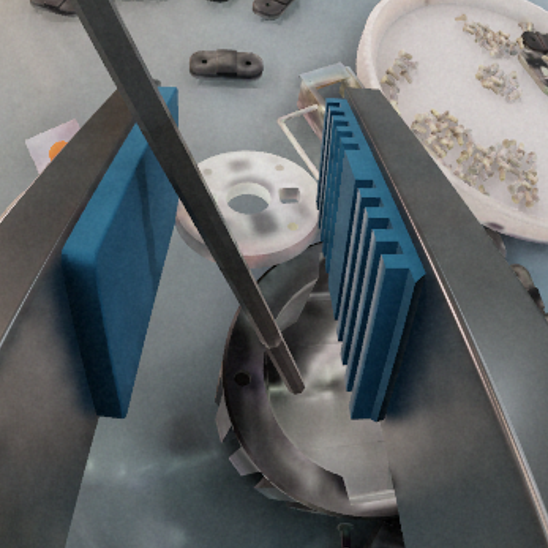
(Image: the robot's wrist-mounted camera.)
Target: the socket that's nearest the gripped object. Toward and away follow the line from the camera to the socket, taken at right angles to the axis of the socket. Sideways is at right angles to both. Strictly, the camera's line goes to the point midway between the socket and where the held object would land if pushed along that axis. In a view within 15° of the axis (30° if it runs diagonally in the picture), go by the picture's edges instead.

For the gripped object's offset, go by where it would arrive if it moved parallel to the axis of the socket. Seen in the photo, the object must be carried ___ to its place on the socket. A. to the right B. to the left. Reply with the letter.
A
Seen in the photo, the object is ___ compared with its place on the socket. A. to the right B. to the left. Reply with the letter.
B
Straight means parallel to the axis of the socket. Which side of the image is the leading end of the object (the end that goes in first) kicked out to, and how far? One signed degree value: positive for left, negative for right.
-11°
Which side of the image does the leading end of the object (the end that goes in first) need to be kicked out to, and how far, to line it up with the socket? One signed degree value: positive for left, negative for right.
11°
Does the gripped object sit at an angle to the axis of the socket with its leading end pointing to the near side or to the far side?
Near side
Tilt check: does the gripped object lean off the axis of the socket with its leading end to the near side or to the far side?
Near side
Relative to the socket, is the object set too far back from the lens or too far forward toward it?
Too far back from the lens, 12.8 mm.
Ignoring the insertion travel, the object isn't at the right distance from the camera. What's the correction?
Bring it closer to the camera.
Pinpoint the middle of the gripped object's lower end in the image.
[247, 209]
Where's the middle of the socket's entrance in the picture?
[377, 369]
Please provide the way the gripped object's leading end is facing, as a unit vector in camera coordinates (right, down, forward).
[-0.05, 0.77, 0.63]
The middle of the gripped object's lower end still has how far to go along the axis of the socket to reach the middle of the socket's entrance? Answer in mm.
4.6 mm
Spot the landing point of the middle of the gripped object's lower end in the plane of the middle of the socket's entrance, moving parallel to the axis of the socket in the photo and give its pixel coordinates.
[245, 222]
